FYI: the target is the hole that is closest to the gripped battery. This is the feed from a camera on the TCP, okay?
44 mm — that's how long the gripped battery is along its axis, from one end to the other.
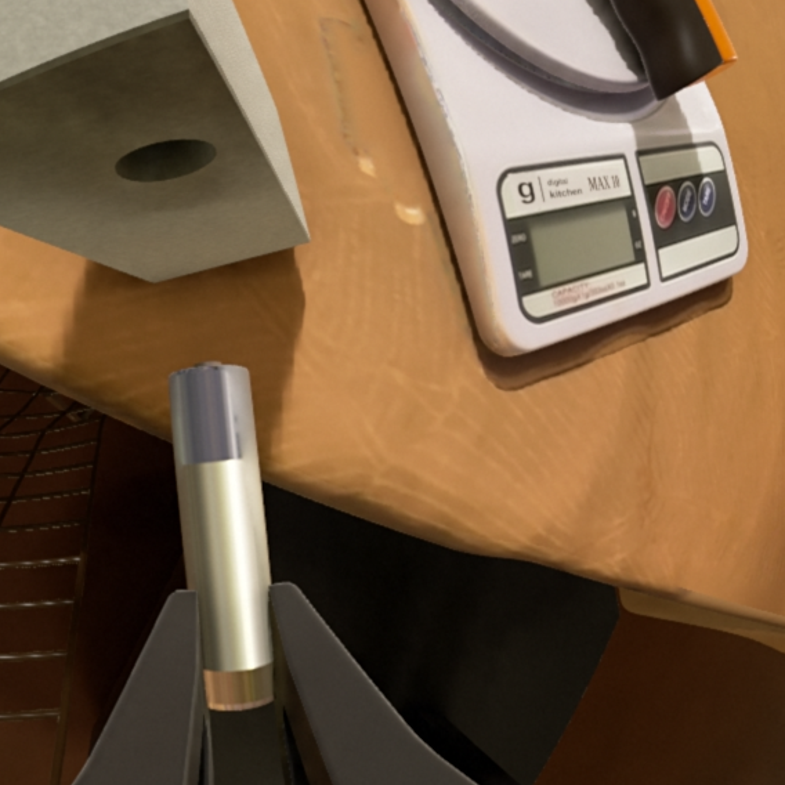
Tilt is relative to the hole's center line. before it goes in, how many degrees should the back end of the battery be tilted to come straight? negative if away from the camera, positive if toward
-7.7°
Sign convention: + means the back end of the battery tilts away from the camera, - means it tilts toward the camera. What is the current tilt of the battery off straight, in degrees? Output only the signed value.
-7.7
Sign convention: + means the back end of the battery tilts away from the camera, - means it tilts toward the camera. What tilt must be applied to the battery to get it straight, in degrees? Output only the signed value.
+7.7
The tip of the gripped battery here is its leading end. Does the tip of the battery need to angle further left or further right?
Further left
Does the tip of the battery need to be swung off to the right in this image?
No.
